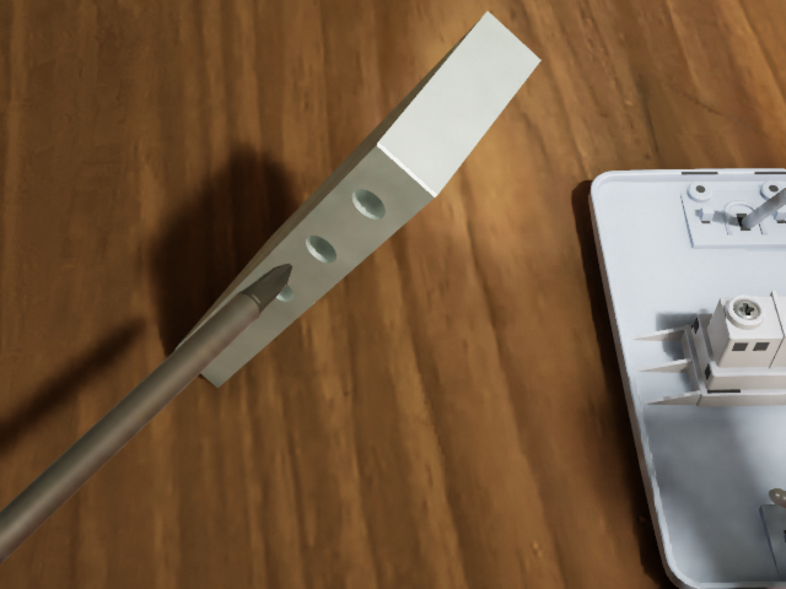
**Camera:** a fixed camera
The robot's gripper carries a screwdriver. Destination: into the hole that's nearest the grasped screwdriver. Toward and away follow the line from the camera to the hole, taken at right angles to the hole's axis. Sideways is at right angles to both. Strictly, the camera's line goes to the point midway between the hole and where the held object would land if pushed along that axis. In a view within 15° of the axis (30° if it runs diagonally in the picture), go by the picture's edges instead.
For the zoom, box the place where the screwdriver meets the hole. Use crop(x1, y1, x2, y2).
crop(200, 190, 420, 410)
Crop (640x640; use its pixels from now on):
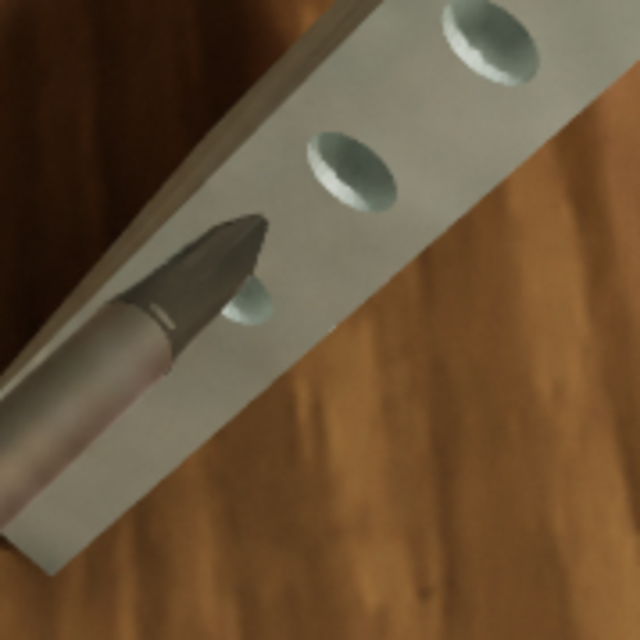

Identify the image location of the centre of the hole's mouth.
(352, 172)

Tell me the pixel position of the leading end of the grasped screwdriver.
(261, 220)

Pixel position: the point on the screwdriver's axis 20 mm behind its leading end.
(87, 383)

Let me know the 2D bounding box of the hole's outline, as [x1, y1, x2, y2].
[307, 132, 396, 212]

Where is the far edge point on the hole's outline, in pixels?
(333, 194)

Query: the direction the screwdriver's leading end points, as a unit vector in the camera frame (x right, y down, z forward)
[0.49, -0.52, 0.70]

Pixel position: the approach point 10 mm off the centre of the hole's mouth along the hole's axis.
(271, 272)

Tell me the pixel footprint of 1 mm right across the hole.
15.2

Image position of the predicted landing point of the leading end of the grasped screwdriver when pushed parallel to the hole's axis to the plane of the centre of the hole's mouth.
(310, 161)

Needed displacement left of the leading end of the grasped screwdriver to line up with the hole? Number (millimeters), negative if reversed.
-2.6

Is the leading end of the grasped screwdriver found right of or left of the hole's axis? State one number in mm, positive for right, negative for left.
-2.6

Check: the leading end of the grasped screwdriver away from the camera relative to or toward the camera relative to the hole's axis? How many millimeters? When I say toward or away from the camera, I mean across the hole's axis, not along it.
away, 2.2 mm

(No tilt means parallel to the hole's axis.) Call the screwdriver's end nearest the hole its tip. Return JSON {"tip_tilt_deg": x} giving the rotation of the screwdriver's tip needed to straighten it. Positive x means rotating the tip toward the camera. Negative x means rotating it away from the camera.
{"tip_tilt_deg": 9.9}

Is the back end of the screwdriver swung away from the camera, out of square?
No

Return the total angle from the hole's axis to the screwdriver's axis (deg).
11.3°
